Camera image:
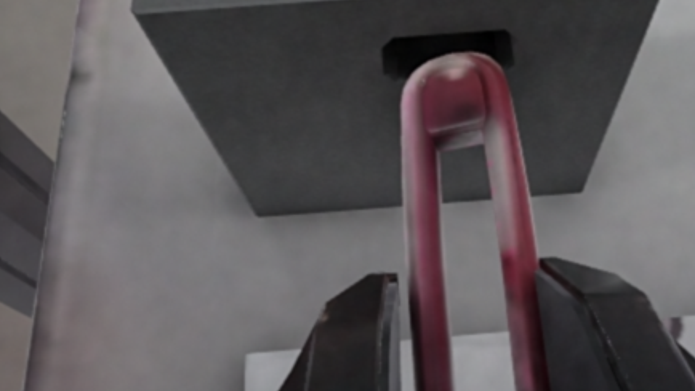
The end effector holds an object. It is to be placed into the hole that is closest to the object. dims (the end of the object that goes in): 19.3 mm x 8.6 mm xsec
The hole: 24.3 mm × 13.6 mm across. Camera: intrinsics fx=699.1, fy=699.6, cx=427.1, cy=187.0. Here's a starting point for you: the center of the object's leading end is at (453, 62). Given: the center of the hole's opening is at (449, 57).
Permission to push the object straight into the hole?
No. Turn the object 13° clockwise, as seen from its rear end. Then guide it straight in.
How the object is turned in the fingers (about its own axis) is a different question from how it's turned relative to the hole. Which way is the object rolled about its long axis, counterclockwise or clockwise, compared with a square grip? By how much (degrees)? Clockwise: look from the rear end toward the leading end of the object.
13° counterclockwise
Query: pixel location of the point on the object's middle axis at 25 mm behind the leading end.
(464, 186)
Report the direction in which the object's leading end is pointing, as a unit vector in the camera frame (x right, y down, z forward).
[-0.06, -0.89, 0.46]
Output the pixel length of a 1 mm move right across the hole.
5.6
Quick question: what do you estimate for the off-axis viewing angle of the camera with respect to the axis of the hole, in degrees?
53
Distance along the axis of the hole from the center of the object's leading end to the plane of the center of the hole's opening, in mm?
1.2 mm
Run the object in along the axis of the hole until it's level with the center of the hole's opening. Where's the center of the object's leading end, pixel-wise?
(452, 56)
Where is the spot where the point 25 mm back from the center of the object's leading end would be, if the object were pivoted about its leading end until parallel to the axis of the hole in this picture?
(466, 187)
